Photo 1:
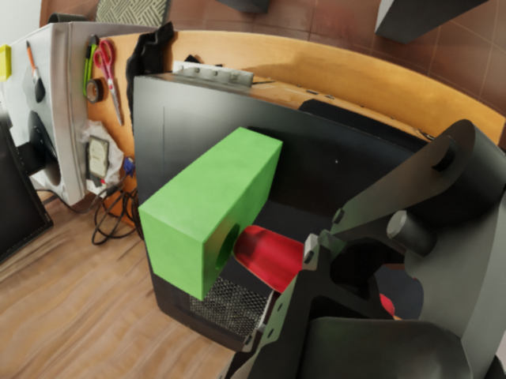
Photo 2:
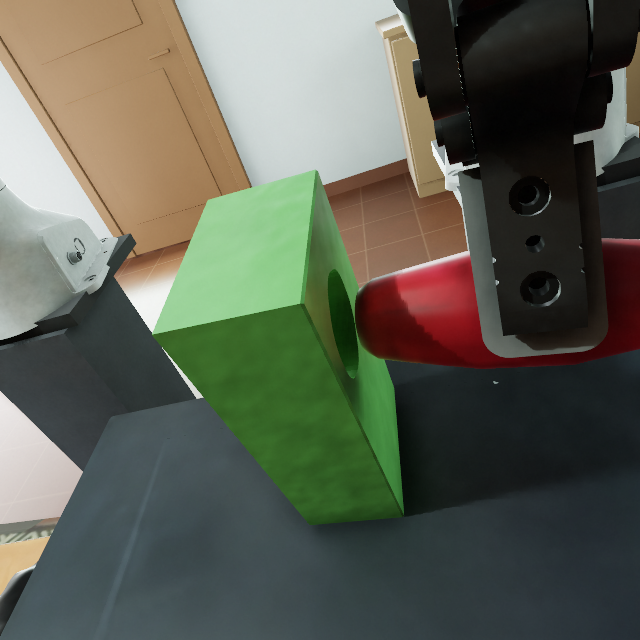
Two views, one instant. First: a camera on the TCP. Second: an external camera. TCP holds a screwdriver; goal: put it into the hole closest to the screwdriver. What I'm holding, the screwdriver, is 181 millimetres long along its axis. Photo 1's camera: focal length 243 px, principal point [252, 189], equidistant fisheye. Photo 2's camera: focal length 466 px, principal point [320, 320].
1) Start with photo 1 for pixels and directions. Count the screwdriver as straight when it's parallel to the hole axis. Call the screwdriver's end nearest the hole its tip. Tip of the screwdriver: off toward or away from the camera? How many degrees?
Toward, 6°
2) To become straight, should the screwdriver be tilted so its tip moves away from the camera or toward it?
It should be tilted so its tip moves away from the camera.
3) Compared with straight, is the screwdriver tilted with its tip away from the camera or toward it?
It's tilted with its tip toward the camera.
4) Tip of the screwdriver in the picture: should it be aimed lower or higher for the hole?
lower
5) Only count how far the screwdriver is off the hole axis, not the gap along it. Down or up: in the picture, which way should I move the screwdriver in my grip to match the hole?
down
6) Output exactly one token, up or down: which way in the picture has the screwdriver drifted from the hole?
up
